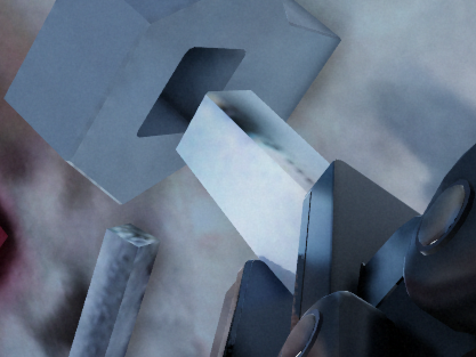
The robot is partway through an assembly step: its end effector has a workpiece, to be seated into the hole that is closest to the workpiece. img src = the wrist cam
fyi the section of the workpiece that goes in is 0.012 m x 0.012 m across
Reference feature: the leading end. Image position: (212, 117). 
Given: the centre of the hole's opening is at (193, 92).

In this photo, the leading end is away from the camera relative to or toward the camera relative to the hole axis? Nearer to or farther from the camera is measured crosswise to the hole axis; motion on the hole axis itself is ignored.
Toward
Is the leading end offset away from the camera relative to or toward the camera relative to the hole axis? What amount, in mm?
Toward, 3 mm
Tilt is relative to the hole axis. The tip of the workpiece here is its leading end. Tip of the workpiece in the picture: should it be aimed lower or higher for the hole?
lower
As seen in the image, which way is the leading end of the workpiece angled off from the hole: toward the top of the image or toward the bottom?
top
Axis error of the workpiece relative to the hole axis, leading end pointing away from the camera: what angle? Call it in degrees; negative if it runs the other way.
+3
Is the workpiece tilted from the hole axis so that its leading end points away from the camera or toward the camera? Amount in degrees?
Away, 3°
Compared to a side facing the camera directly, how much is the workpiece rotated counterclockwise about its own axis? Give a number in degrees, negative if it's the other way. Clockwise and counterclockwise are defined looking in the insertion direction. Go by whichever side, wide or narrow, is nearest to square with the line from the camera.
+30
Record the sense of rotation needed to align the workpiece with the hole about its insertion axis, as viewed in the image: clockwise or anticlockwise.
clockwise
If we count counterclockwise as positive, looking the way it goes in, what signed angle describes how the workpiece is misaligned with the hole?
4°
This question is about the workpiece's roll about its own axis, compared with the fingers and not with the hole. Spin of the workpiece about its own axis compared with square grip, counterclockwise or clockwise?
Counterclockwise
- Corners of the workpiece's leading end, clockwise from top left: (204, 91), (254, 89), (220, 140), (168, 146)
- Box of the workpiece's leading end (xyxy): [168, 89, 254, 146]
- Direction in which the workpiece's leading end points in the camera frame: [-0.64, -0.67, 0.37]
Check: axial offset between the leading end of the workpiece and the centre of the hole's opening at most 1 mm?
No
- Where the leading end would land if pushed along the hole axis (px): (182, 90)
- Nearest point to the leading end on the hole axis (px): (222, 118)
